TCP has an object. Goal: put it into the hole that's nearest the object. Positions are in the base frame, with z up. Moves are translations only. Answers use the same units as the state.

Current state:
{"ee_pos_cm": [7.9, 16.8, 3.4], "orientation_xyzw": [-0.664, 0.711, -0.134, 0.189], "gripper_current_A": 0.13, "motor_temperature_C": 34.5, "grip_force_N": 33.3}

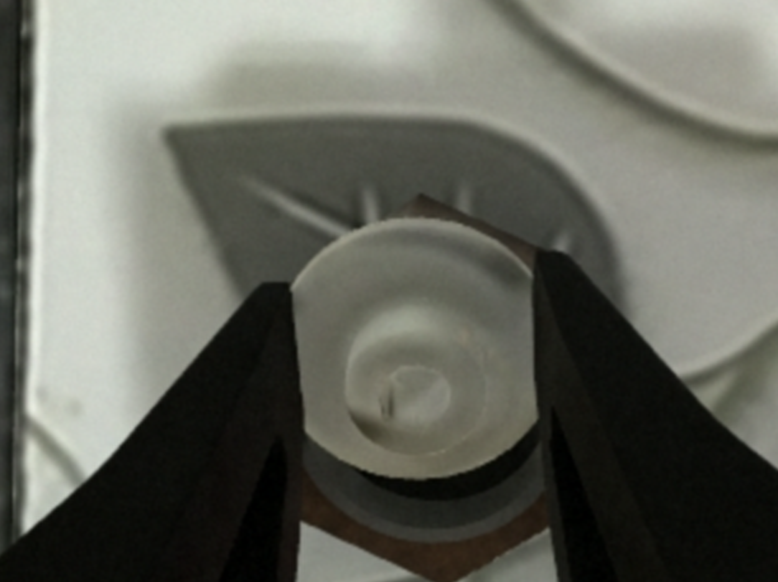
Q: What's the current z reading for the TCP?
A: 3.4 cm
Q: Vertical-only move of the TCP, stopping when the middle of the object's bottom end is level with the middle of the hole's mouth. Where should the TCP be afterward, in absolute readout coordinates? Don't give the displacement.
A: [7.9, 16.8, 2.2]
